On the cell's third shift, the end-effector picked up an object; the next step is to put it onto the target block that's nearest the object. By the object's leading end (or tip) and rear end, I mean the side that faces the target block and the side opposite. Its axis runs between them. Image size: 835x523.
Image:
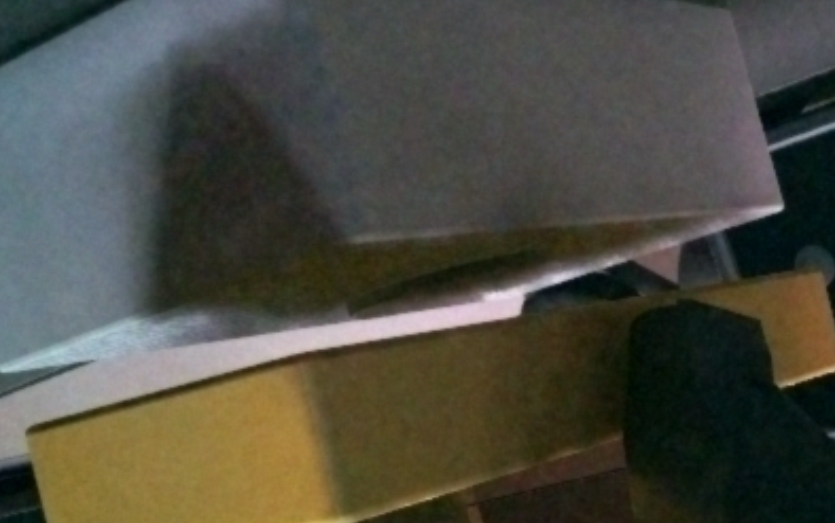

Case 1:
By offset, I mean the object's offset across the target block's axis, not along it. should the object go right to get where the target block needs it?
no
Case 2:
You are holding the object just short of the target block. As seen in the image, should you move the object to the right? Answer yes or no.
No
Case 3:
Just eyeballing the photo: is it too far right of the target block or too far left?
It's too far right.
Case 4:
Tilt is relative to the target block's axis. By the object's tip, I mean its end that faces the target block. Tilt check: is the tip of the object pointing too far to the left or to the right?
right
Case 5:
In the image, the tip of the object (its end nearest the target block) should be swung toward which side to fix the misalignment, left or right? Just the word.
left
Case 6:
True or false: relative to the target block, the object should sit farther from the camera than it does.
True
